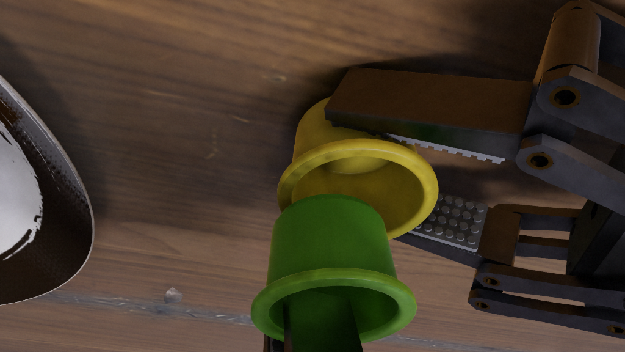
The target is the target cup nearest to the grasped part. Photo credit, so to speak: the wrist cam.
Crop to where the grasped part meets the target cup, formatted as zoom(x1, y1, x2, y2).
zoom(230, 2, 580, 352)
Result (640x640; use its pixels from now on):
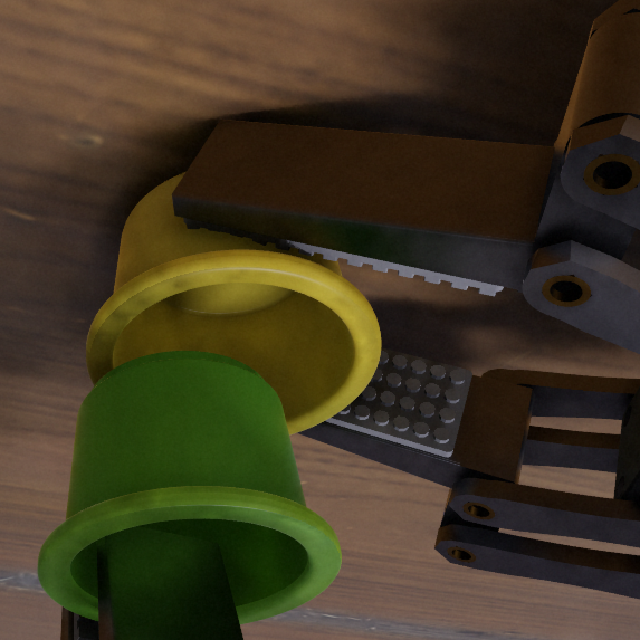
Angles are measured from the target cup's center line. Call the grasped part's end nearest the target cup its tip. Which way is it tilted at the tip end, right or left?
left
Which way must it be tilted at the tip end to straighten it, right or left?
right
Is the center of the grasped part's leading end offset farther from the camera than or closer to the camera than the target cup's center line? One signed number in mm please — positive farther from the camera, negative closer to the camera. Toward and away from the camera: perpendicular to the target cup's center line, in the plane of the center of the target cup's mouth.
9.6
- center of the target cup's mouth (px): (231, 368)
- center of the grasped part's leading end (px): (179, 407)
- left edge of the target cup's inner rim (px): (111, 373)
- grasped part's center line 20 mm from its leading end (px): (184, 500)
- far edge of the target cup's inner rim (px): (232, 434)
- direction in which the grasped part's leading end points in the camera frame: [-0.03, -0.75, 0.66]
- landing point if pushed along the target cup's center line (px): (178, 400)
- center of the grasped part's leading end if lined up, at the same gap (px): (232, 375)
